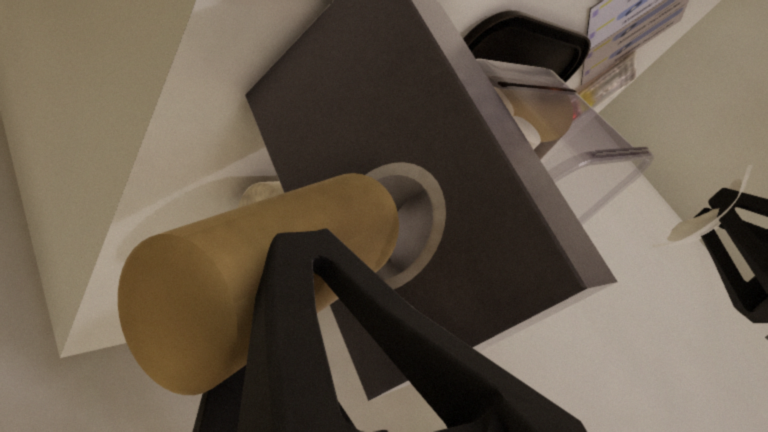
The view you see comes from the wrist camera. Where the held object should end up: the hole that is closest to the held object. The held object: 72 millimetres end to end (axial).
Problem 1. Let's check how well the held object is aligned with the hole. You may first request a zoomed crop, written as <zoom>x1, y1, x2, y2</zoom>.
<zoom>110, 20, 510, 420</zoom>
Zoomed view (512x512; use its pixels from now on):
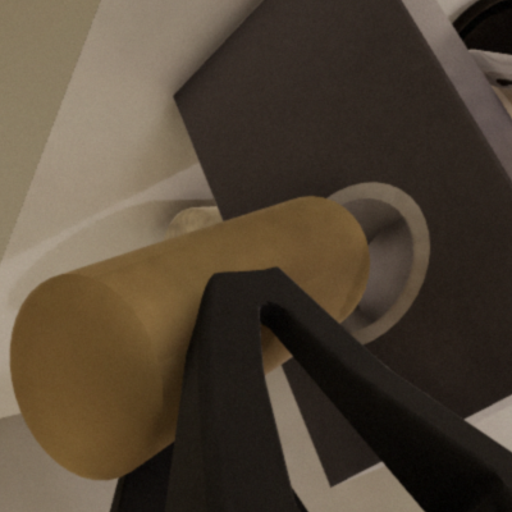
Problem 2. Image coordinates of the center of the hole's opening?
(348, 267)
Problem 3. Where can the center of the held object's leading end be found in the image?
(306, 267)
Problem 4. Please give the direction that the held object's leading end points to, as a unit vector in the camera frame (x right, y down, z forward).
[0.48, -0.25, 0.84]
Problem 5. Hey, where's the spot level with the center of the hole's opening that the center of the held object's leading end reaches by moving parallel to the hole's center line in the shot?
(346, 270)
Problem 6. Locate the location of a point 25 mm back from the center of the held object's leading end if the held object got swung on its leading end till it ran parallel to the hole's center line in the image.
(239, 261)
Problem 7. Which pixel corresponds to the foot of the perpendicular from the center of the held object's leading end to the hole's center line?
(308, 263)
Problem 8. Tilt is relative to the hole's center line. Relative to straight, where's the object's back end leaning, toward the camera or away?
It's leaning toward the camera.
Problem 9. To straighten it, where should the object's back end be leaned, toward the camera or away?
It should be leaned away from the camera.
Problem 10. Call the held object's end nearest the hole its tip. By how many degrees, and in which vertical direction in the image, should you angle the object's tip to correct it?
18° down
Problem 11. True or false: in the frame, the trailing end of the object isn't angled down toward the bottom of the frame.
False
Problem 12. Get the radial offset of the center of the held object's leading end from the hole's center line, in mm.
1 mm
